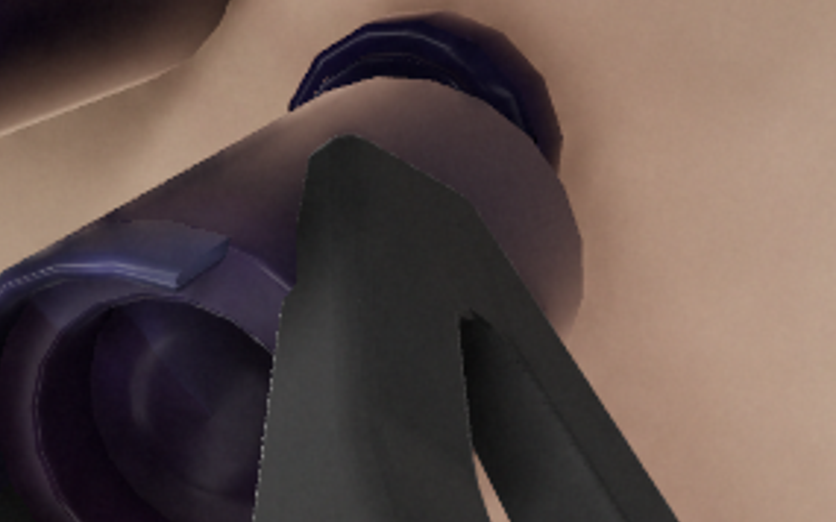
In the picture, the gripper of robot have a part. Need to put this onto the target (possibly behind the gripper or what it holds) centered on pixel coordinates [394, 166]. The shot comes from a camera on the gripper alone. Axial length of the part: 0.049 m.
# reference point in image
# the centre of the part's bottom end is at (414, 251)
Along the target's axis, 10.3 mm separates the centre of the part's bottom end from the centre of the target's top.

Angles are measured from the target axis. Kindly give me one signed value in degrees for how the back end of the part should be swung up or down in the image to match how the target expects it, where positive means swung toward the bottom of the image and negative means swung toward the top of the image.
-2°

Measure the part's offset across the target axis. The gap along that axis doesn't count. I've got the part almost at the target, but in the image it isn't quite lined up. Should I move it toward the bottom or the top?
top

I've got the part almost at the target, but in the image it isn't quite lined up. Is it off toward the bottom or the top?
bottom

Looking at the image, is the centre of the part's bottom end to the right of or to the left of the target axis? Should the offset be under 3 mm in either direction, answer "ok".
Right

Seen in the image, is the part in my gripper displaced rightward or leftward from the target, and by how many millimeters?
Rightward, 5.9 mm

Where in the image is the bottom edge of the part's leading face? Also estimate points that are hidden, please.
(419, 418)

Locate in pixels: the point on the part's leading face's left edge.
(250, 236)

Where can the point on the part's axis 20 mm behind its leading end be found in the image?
(317, 329)

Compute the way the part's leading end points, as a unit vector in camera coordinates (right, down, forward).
[0.31, -0.32, 0.89]

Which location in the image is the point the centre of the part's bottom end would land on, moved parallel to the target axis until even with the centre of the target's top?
(456, 221)
